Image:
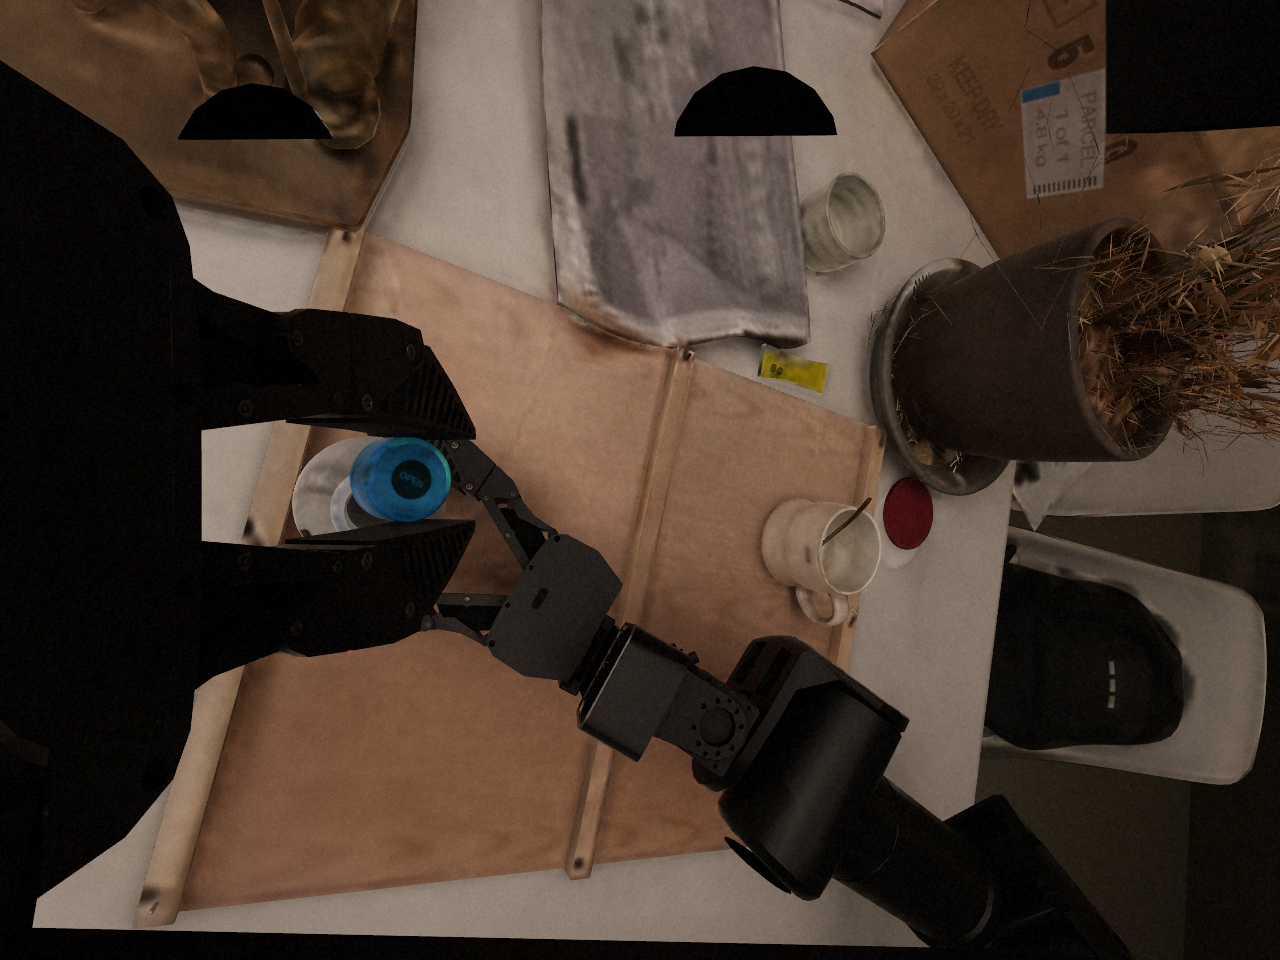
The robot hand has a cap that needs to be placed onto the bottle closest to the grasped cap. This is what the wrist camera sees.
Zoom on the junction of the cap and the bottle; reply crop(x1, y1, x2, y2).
crop(290, 370, 540, 620)
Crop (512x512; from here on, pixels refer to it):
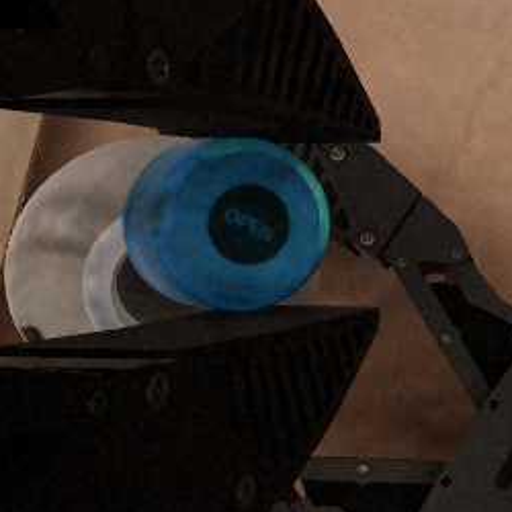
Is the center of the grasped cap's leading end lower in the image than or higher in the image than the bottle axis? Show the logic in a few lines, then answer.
Leading end at [213, 222], bottle at [179, 288]
Gap along the axis ≈ 11.6 mm
Pushed straight on, it lands at [208, 221]
Its miss has a component of 66.4 px toward the top of the picture
Scale that way ≈ 5.22 px/mm
Offset = 66.4 / 5.22 = 12.7 mm
=> higher
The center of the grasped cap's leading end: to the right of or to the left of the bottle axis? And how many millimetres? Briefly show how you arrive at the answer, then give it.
Leading end at [213, 222], bottle at [179, 288]
Gap along the axis ≈ 11.6 mm
Pushed straight on, it lands at [208, 221]
Its miss has a component of 29.7 px right
Scale that way ≈ 5.76 px/mm
Offset = 29.7 / 5.76 = 5.2 mm
=> right, 5.2 mm
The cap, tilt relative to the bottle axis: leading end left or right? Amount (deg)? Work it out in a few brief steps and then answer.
Leading end at [213, 222]
10 mm back along its center line: [234, 223]
If it were straight, that would be at [217, 223]
The difference has a component of 17.2 px right
At about 6.18 px/mm, that's 17.2 / 6.18 = 2.8 mm
Its rear end leans asin(2.8 / 10) = 16° that way, so its leading end points left
=> left, 16°
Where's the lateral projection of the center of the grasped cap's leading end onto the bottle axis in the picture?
[182, 293]
